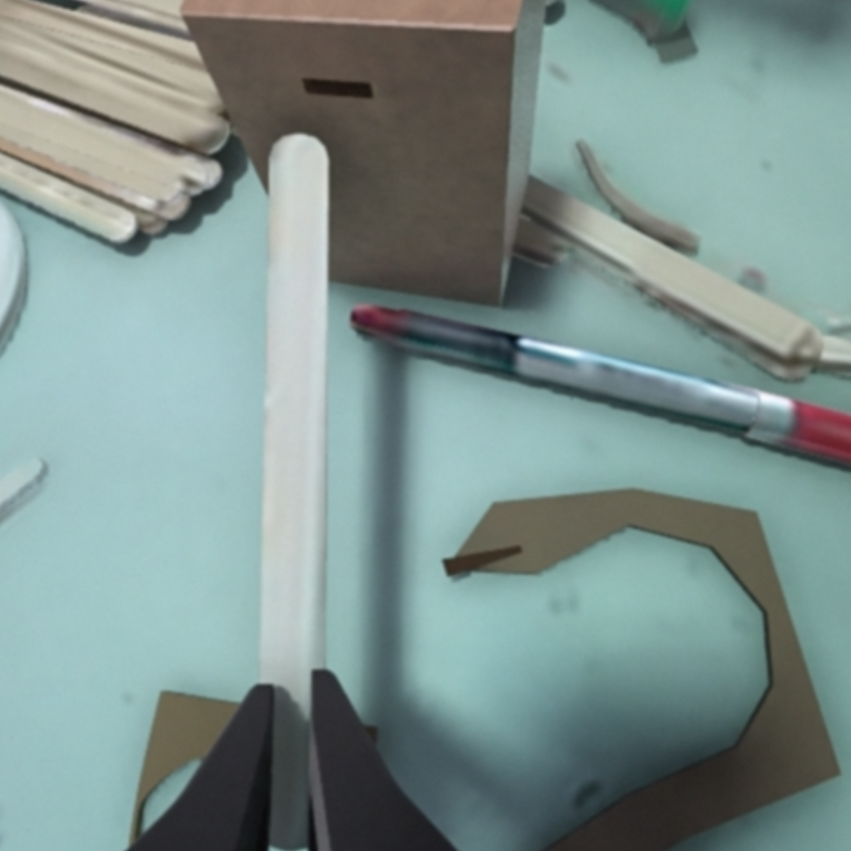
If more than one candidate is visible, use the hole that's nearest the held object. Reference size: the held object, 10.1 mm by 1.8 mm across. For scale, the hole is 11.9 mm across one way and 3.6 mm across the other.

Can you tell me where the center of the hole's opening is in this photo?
[337, 88]
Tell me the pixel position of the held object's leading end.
[299, 136]
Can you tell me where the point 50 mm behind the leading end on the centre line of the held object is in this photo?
[295, 421]
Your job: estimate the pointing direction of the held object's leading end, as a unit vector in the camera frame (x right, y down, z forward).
[0.01, -0.98, 0.18]
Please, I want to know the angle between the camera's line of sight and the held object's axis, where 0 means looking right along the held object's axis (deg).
60.1°
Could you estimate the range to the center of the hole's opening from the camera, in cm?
12.9 cm
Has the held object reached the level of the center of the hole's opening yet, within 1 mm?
No
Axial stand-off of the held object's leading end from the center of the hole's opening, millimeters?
5.3 mm
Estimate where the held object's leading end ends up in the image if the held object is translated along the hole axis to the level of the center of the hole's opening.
[307, 110]
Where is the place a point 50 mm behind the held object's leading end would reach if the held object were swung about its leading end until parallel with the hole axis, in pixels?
[211, 404]
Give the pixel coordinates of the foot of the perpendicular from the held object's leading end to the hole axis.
[329, 114]
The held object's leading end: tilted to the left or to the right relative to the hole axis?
Left
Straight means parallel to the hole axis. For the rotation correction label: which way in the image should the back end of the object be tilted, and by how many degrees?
Left, 15.7°
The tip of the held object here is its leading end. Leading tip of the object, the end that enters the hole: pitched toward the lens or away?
Toward the lens
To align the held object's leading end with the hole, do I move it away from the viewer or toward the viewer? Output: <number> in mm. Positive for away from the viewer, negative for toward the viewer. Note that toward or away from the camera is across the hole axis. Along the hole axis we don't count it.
-8.4
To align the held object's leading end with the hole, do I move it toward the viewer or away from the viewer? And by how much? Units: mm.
Toward, 8.4 mm
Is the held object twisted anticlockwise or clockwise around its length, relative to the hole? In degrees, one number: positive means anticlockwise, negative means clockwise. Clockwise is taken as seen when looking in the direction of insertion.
-14.5
